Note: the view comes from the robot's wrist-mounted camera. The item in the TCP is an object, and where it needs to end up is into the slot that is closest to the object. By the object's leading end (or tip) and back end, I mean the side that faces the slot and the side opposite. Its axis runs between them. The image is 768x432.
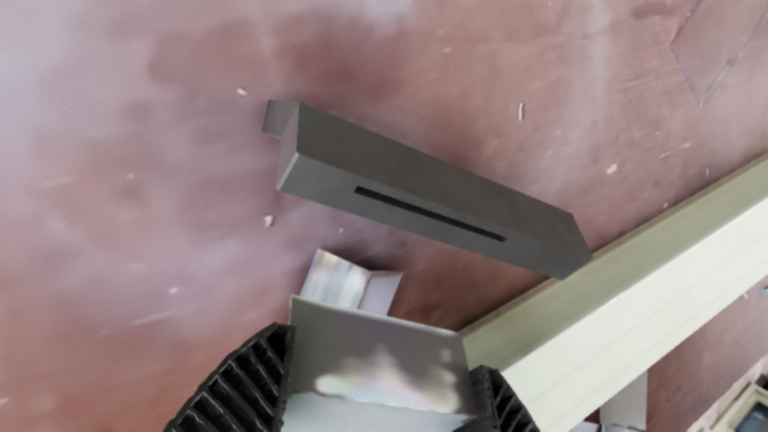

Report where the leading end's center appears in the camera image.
[382, 316]
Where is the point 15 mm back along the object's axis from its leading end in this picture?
[386, 364]
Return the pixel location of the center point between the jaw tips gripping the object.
[374, 352]
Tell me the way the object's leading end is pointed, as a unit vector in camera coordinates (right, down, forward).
[-0.08, -0.74, 0.67]
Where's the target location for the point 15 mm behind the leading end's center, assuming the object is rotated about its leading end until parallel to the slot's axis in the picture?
[386, 364]
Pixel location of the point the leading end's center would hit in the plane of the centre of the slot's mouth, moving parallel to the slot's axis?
[376, 245]
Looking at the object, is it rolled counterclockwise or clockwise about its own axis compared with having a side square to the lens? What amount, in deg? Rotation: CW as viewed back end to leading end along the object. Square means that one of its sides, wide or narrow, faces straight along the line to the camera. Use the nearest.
32° clockwise
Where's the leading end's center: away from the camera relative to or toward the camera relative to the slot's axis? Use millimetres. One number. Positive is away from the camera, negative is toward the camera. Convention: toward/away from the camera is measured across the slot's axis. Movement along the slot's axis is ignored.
10.0
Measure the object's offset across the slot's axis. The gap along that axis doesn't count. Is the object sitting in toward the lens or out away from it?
out
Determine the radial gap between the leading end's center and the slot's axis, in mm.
23.2
